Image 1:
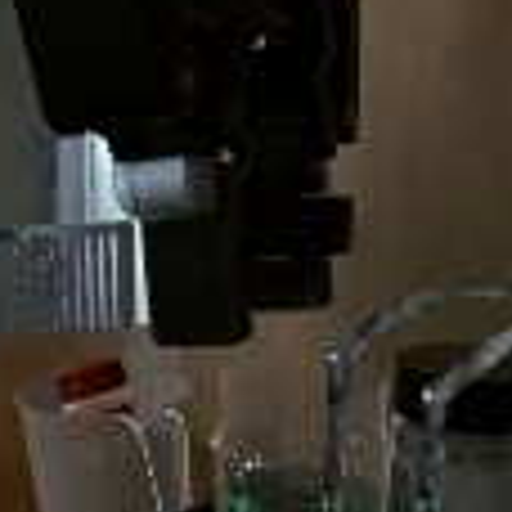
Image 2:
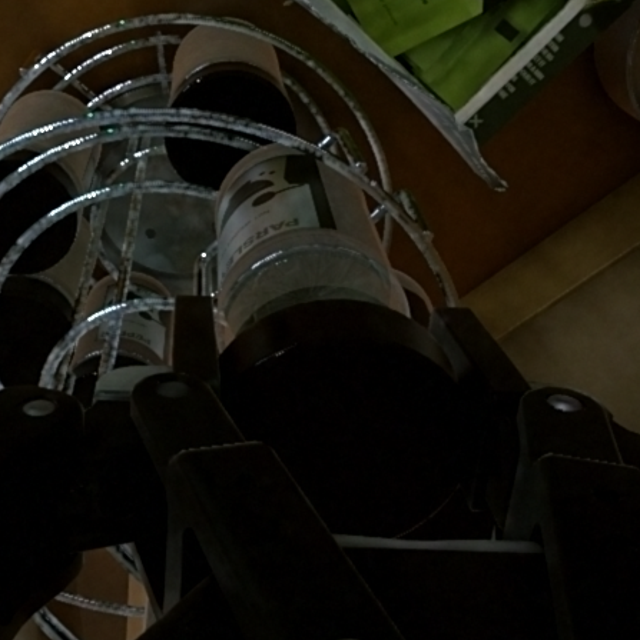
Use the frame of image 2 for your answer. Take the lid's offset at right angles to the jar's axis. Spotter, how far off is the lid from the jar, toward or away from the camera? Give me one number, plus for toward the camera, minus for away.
+11.4 mm
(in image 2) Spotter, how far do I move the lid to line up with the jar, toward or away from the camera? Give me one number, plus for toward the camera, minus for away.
-11.4 mm
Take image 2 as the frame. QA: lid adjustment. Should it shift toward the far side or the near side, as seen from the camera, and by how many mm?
Far side, 11.4 mm
